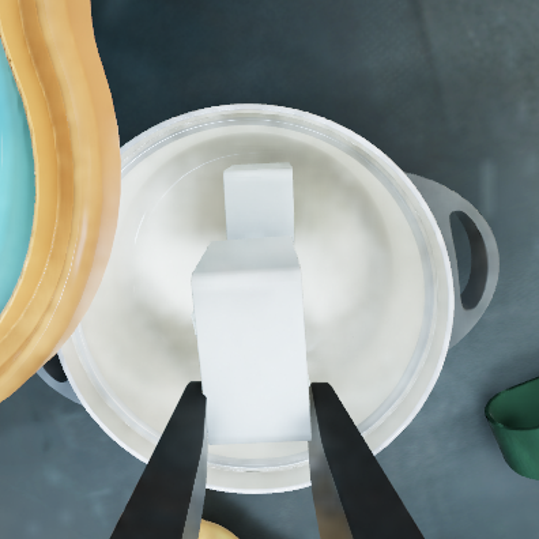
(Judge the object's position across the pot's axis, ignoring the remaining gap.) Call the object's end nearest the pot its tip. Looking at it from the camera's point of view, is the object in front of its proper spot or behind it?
front
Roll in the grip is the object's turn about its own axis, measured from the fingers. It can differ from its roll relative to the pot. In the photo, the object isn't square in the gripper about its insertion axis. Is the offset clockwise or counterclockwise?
Counterclockwise
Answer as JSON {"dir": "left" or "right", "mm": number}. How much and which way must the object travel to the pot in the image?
{"dir": "left", "mm": 2.5}
